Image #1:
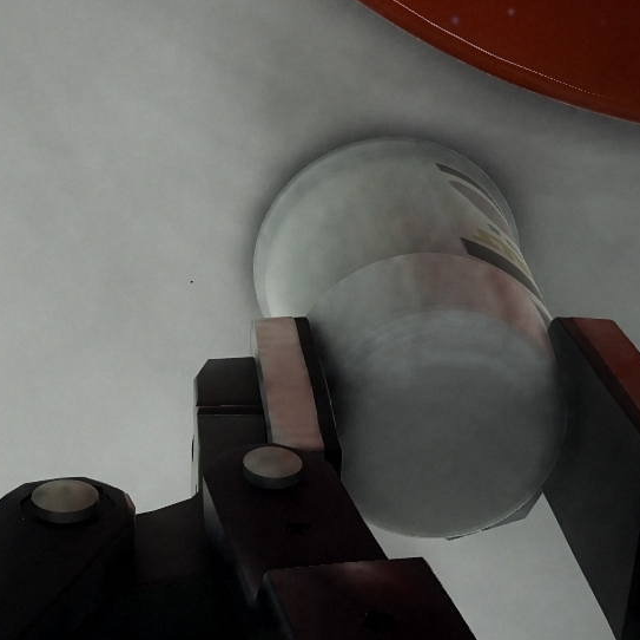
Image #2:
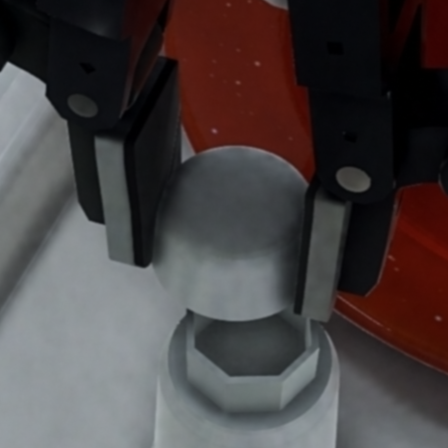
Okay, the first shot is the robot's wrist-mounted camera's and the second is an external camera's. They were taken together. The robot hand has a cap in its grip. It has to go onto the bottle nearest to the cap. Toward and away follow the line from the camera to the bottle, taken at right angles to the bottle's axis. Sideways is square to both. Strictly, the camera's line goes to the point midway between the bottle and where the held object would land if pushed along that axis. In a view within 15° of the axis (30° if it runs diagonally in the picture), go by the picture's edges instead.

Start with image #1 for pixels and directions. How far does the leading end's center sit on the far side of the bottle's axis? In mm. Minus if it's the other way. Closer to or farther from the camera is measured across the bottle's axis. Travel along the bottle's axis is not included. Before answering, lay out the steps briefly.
Image #1: leading end at [418, 377], bottle at [462, 451]
Image #2: leading end at [236, 249], bottle at [252, 325]
Let g be the gap along the axis, d the offset away from image #1's camera, and s the offset to the right in image #1
s ≈ -1.7 mm
In image #1 it looks -10.0 mm out along the axis: 0.52 g + 0.86 d + 0.01 s = -10.0
In image #2 it looks 14.2 mm out along the axis: 0.53 g - 0.84 d + 0.13 s = 14.2
Solving: g = 4.5 mm, d = -14.3 mm
Final answer: -14.3
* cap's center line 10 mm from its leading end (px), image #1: [433, 415]
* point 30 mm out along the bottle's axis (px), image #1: [519, 586]
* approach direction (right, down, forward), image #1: [0.01, -0.39, 0.92]
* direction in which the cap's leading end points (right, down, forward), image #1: [0.01, -0.38, 0.92]
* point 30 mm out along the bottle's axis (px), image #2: [257, 230]
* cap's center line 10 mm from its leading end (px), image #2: [237, 217]
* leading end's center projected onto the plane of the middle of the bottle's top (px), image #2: [235, 263]
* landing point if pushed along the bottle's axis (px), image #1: [412, 362]
